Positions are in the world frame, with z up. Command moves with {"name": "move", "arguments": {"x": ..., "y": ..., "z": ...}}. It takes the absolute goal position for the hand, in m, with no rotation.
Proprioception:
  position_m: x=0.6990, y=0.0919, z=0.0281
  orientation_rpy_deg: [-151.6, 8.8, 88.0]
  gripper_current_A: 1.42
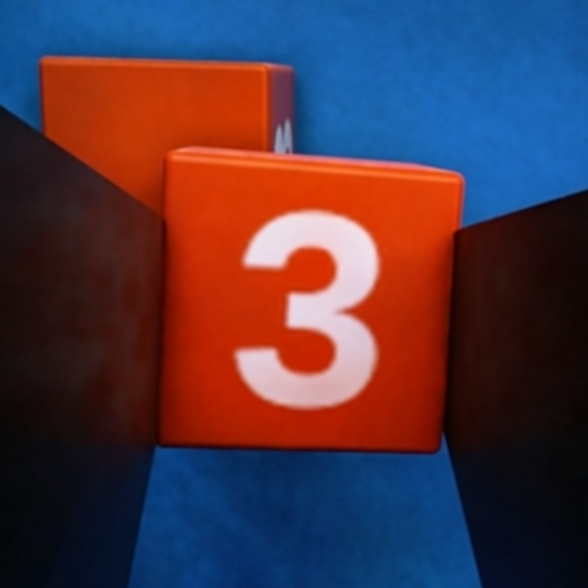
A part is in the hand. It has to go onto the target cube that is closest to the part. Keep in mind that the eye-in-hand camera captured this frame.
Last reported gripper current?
1.42 A
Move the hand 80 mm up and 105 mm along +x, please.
{"name": "move", "arguments": {"x": 0.8040, "y": 0.0919, "z": 0.1081}}
